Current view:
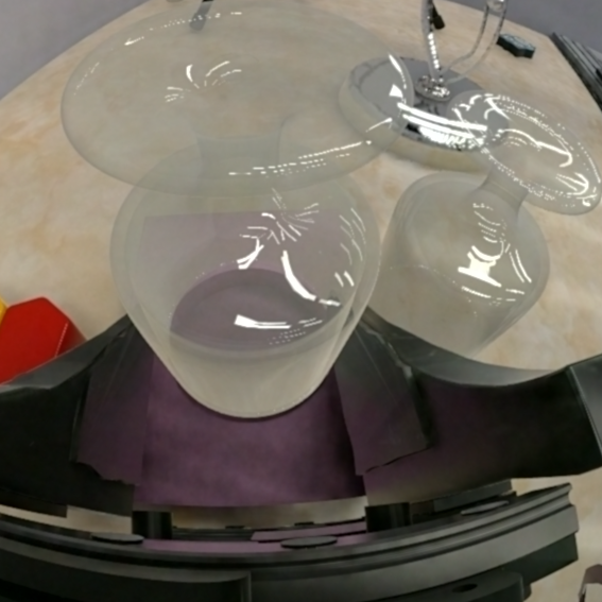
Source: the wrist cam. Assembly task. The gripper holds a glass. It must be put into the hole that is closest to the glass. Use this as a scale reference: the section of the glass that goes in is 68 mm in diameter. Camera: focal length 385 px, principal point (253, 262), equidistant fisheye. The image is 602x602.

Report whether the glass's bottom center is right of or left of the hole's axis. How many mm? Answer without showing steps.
right, 1 mm
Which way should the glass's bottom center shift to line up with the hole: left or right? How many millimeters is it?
left, 1 mm
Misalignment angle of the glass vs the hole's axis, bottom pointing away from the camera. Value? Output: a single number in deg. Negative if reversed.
4
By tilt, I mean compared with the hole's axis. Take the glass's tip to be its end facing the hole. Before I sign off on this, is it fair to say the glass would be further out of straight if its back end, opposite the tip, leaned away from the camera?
No
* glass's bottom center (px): (250, 331)
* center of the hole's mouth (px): (248, 338)
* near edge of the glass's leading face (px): (256, 417)
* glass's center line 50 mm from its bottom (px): (245, 266)
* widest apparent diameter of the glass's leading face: 170 px
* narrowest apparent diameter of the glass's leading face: 157 px
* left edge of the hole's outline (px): (164, 343)
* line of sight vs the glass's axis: 21°
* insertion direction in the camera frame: [0.02, 0.58, 0.81]
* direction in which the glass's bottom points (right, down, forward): [0.01, 0.53, 0.85]
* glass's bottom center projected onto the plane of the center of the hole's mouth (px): (250, 336)
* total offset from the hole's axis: 1 mm
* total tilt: 4°
